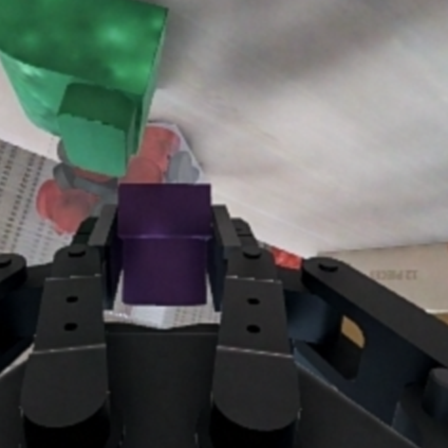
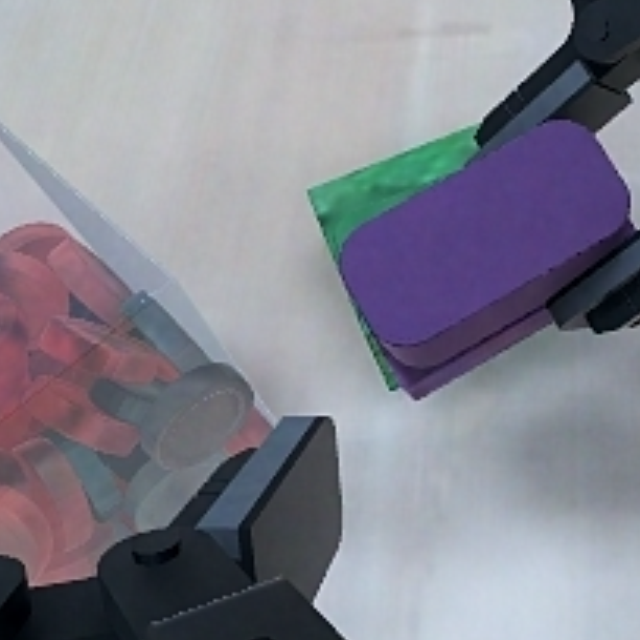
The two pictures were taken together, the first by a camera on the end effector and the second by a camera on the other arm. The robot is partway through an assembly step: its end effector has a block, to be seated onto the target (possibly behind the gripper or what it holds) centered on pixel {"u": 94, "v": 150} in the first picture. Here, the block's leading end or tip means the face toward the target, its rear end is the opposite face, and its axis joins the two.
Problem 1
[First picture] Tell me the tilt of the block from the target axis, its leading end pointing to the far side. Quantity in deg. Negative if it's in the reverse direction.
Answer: -5
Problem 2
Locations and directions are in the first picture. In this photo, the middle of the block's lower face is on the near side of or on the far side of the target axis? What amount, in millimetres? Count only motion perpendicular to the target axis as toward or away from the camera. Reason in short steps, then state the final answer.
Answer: The first picture: leading end at [164, 199], target at [94, 150]
The second picture: leading end at [499, 282], target at [442, 219]
Let g be the gap along the axis, d the offset away from the first picture's camera, and s the offset to the right in the first picture
s ≈ 32.6 mm
In the first picture it looks 10.3 mm out along the axis: 0.94 g + 0.34 d - 0.03 s = 10.3
In the second picture it looks 9.6 mm across the axis (right is positive): -0.99 d + 0.12 s = 9.6
Solving: g = 14.1 mm, d = -5.7 mm
=> near side, 5.7 mm
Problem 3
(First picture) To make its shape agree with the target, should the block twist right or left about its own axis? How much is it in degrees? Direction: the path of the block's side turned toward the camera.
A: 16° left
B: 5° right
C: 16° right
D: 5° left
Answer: B
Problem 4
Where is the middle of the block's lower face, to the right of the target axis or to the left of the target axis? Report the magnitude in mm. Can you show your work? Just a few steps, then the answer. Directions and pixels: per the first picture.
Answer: Leading end at [164, 199], target at [94, 150]
Gap along the axis ≈ 14.1 mm
Pushed straight on, it lands at [172, 167]
Its miss has a component of 79.8 px right
Scale that way ≈ 2.45 px/mm
Offset = 79.8 / 2.45 = 32.6 mm
=> right, 32.6 mm
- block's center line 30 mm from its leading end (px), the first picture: [164, 276]
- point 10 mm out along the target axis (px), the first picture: [87, 172]
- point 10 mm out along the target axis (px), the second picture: [437, 197]
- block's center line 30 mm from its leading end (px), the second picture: [488, 244]
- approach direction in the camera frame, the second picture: [0.06, 0.49, 0.87]
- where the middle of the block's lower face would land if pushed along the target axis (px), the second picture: [504, 310]
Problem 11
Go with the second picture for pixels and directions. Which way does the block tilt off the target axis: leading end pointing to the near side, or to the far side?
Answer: far side
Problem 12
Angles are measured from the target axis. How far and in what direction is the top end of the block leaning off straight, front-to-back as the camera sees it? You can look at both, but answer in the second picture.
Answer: 14° toward the camera
